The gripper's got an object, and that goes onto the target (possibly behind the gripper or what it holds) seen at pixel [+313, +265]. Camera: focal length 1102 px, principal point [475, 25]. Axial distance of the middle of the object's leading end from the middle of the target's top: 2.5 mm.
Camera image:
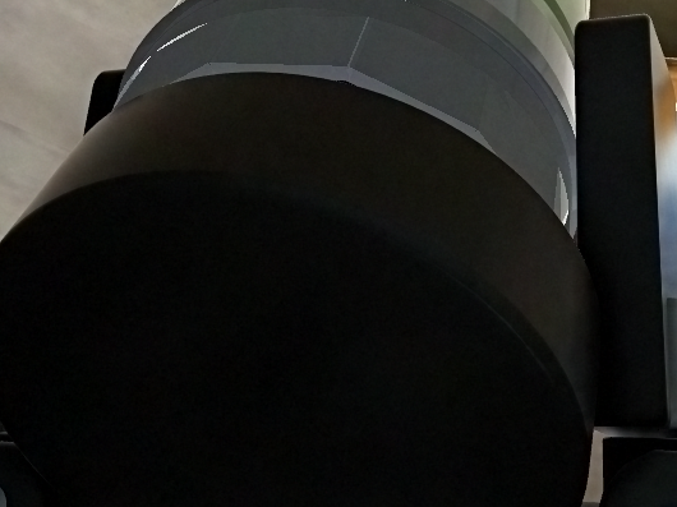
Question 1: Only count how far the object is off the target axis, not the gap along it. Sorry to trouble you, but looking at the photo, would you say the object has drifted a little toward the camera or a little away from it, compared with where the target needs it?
away

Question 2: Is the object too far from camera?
Yes

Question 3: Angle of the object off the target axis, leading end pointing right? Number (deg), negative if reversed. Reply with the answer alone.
3.3

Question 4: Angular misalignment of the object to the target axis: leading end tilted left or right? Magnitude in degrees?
right, 3.3°
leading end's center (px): [319, 305]
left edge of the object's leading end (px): [53, 204]
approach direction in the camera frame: [0.13, -0.52, 0.85]
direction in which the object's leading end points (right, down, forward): [0.18, -0.51, 0.84]
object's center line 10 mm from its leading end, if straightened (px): [288, 395]
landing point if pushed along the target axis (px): [325, 285]
